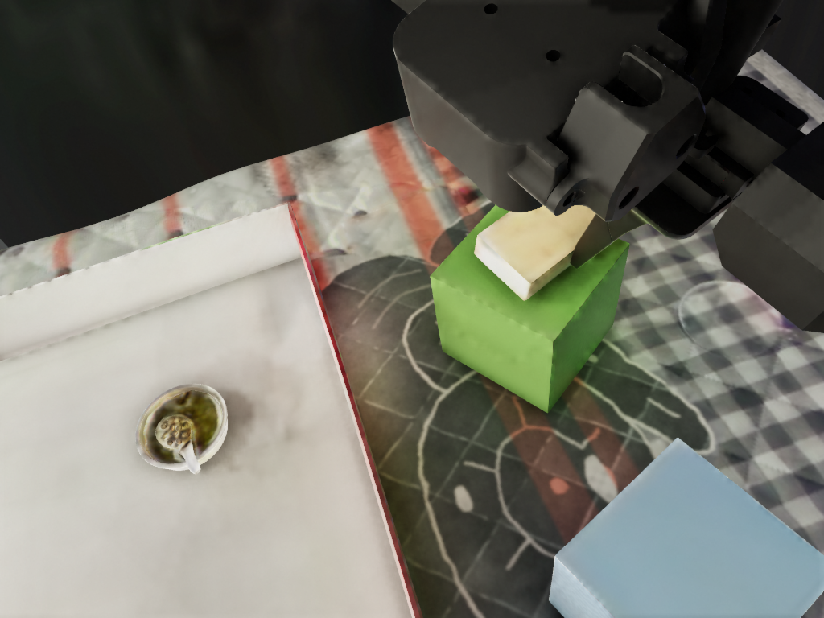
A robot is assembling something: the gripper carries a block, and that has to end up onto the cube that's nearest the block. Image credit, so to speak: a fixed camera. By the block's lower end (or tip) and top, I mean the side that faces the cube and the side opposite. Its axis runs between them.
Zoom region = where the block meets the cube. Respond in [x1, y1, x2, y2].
[290, 120, 750, 580]
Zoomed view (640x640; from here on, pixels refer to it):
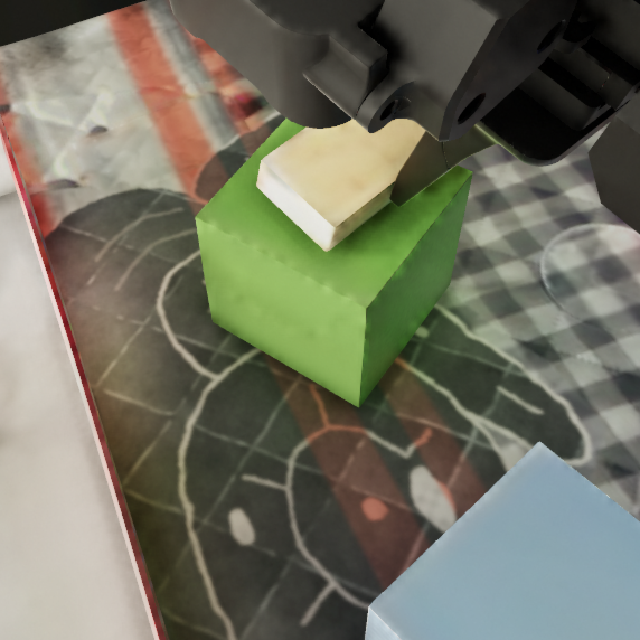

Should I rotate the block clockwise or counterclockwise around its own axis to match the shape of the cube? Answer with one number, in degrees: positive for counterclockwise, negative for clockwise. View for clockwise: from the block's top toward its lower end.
11

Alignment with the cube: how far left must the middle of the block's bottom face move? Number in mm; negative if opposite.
8.4

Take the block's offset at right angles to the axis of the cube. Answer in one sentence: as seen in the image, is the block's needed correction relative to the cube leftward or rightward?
Its needed correction is leftward.

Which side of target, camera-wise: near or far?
Far.

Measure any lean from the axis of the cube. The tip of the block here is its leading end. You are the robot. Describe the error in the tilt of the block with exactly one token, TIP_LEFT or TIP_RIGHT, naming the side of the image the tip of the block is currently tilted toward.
TIP_LEFT

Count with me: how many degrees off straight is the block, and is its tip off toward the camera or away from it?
6 degrees, away from the camera.

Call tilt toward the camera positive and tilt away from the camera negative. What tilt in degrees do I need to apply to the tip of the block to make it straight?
+6°

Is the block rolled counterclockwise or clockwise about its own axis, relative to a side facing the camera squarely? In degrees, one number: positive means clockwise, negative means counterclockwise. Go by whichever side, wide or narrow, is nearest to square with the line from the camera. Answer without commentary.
28

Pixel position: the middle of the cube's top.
[333, 193]

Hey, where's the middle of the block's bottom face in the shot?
[362, 164]

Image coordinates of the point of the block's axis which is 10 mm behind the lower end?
[369, 144]

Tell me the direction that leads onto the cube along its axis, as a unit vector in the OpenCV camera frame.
[0.13, 0.58, 0.80]

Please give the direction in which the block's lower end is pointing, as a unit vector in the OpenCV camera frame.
[-0.03, 0.49, 0.87]

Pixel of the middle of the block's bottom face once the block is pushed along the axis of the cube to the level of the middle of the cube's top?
[361, 177]
